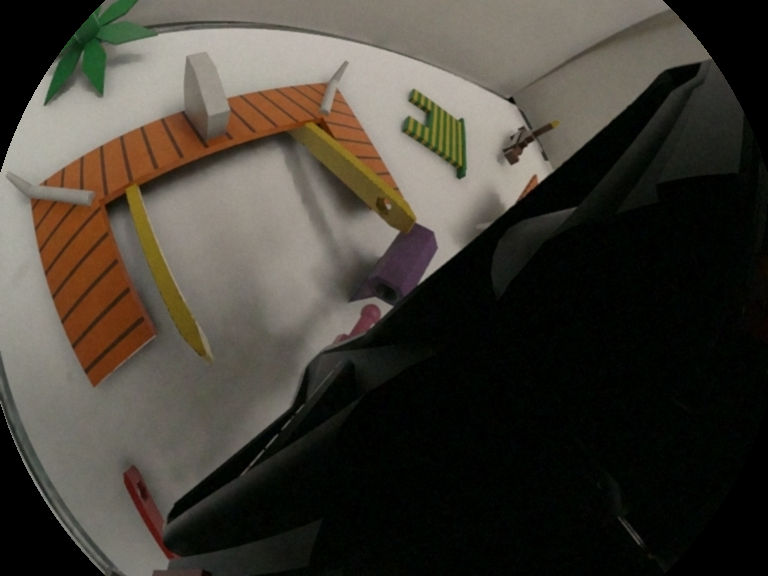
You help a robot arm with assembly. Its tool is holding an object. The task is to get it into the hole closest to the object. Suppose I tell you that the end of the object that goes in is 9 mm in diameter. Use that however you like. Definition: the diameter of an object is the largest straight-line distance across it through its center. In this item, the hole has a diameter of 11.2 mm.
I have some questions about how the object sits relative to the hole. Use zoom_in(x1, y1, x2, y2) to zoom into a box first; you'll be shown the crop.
zoom_in(330, 260, 430, 360)
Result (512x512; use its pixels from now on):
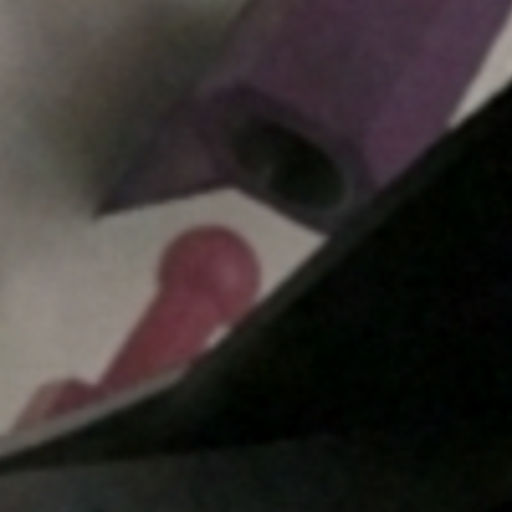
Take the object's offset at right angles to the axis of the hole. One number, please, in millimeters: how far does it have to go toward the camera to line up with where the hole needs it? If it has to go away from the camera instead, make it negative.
+6.8 mm
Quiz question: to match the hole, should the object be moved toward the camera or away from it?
Toward it
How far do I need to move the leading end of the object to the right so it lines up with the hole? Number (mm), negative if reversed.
+0.4
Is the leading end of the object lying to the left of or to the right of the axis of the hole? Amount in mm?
Left, 0.4 mm
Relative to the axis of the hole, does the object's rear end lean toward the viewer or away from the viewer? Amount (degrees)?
Toward, 7°
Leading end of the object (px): [232, 238]
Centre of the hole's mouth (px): [285, 164]
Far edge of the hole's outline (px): [269, 190]
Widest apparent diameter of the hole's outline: 136 px
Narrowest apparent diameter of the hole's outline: 64 px
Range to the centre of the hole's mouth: 11.6 cm
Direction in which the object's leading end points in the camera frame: [0.44, -0.68, 0.59]
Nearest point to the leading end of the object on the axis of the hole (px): [256, 211]
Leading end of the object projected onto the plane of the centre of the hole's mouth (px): [261, 193]
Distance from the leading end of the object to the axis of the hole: 6.8 mm
